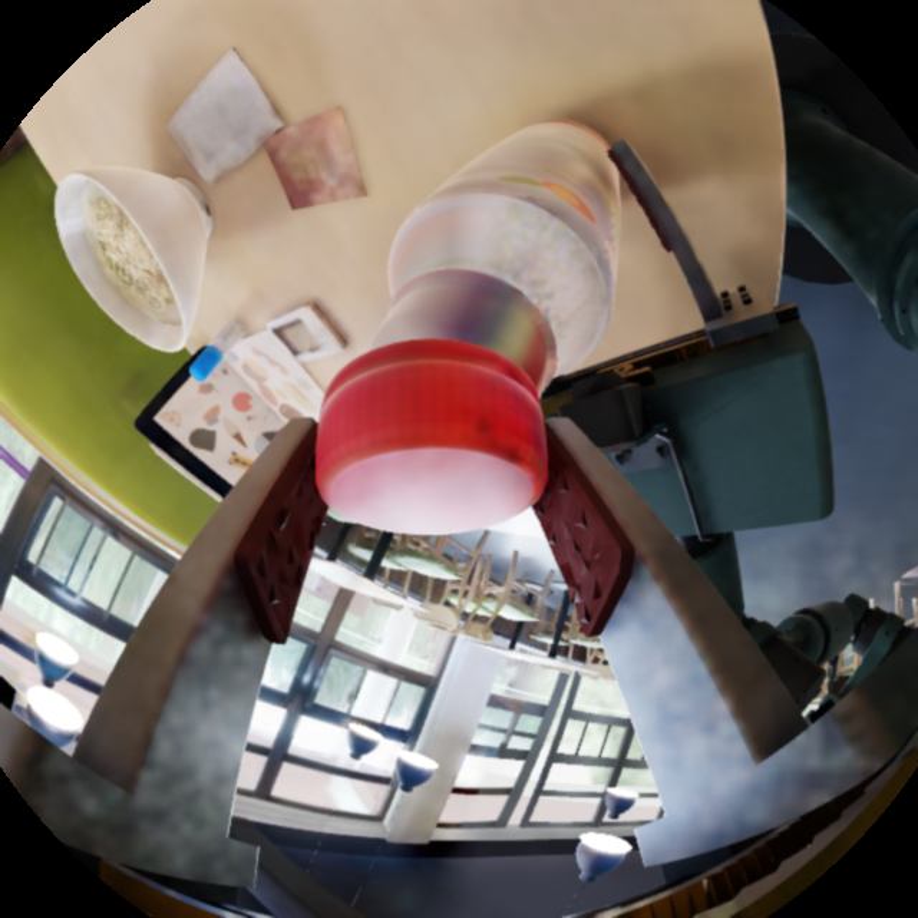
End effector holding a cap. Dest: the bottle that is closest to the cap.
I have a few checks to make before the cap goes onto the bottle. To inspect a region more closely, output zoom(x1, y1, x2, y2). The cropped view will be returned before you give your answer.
zoom(310, 210, 680, 580)
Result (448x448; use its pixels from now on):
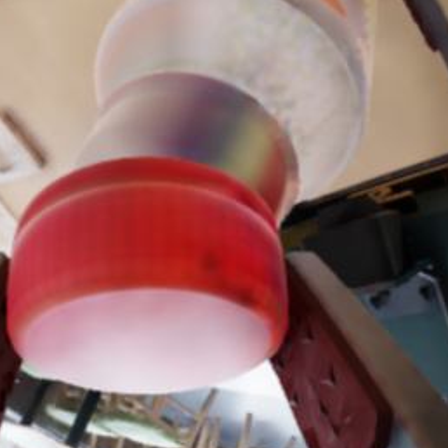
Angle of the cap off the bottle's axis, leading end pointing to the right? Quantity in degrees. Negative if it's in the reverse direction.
-21
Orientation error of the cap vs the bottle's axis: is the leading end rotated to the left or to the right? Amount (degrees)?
left, 21°
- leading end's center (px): x=146, y=252
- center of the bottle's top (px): x=167, y=215
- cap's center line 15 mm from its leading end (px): x=148, y=339
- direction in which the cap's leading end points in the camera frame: [-0.05, -0.87, 0.50]
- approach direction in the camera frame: [0.33, -0.81, 0.48]
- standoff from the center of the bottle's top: 0.8 cm
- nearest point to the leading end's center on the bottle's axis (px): x=149, y=253
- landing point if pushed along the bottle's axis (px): x=165, y=214
